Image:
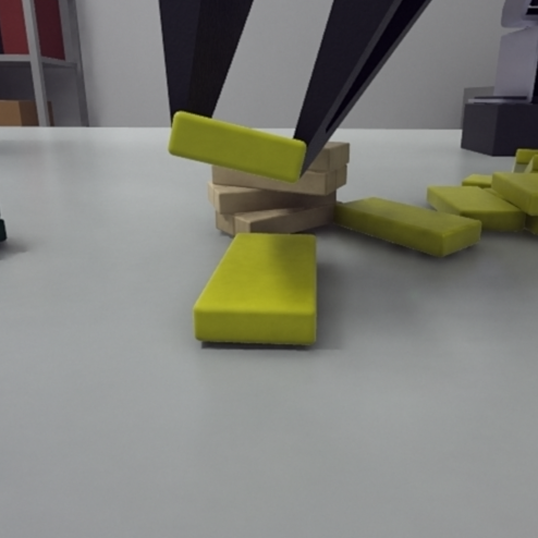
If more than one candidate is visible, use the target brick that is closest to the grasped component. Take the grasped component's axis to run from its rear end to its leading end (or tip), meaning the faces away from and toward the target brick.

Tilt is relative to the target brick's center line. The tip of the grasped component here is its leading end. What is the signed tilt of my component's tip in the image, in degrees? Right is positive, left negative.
-14°
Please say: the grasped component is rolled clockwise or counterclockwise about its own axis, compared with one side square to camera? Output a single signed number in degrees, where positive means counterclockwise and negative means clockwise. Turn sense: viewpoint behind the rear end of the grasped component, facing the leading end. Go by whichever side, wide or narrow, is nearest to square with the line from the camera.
-3
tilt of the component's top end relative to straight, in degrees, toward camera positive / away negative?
-5°
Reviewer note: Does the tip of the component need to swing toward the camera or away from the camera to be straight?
The tip needs to swing 5° away from the camera.
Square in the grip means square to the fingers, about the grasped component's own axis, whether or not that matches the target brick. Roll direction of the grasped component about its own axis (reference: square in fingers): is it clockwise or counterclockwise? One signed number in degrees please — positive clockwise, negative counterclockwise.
-12
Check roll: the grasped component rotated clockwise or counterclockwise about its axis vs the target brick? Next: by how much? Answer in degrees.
7 degrees counterclockwise
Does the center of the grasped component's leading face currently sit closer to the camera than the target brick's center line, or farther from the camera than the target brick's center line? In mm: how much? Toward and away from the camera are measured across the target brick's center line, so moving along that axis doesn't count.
1 mm farther
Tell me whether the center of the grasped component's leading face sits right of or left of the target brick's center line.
Left
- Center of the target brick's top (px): [265, 262]
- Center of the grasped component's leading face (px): [241, 164]
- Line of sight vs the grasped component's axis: 87 degrees
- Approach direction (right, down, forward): [-0.01, 0.97, 0.25]
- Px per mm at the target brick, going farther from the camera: 1.7
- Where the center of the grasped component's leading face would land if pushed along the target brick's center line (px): [243, 260]
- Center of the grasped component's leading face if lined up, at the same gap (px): [264, 165]
